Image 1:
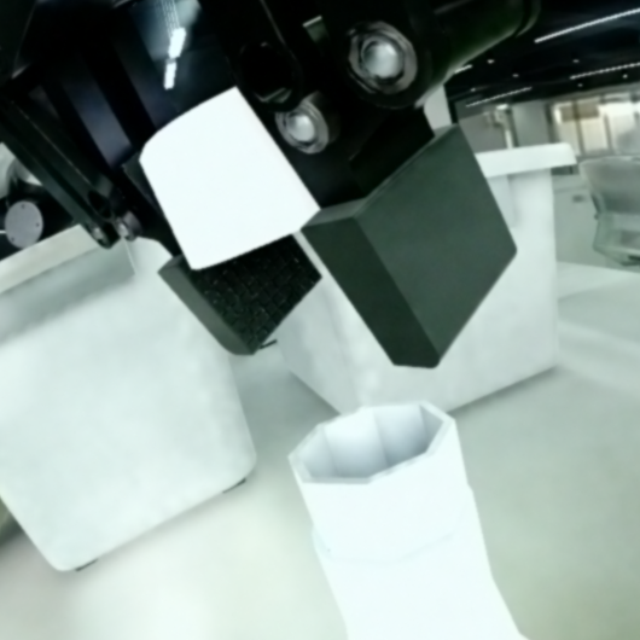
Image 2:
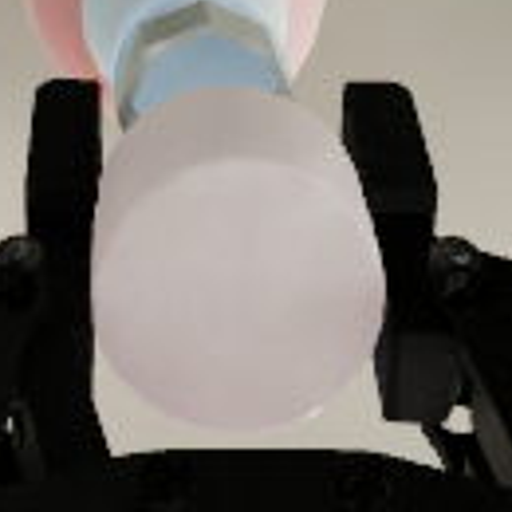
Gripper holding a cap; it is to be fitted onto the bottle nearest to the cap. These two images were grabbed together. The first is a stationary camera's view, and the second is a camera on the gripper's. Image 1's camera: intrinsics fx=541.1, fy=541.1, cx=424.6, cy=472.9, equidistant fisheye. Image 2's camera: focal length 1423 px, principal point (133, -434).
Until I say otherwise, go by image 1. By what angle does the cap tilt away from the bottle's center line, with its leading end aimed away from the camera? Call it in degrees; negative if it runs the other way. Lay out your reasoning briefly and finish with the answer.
Leading end at (302, 214)
10 mm back along its center line: (272, 142)
If it were straight, that would be at (282, 138)
The difference has a component of 0.7 px towards the camera
At about 0.95 px/mm, that's 0.7 / 0.95 = 0.7 mm
Its back end leans asin(0.7 / 10) = 4° that way, so its leading end points away from the camera
Answer: +4
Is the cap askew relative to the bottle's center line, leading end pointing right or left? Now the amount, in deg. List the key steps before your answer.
Leading end at (302, 214)
10 mm back along its center line: (272, 142)
If it were straight, that would be at (282, 138)
The difference has a component of 10.9 px left
At about 8.38 px/mm, that's 10.9 / 8.38 = 1.3 mm
Its back end leans asin(1.3 / 10) = 7° that way, so its leading end points right
Answer: right, 7 degrees
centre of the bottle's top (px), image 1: (369, 437)
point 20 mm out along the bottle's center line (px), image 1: (330, 304)
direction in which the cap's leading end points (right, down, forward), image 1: [0.31, 0.75, 0.58]
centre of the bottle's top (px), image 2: (208, 115)
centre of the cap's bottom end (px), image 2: (228, 214)
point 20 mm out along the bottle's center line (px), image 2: (220, 169)
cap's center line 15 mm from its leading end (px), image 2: (237, 294)
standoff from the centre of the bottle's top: 32.3 mm
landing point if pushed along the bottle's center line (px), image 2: (207, 119)
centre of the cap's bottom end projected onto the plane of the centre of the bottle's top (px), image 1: (366, 439)
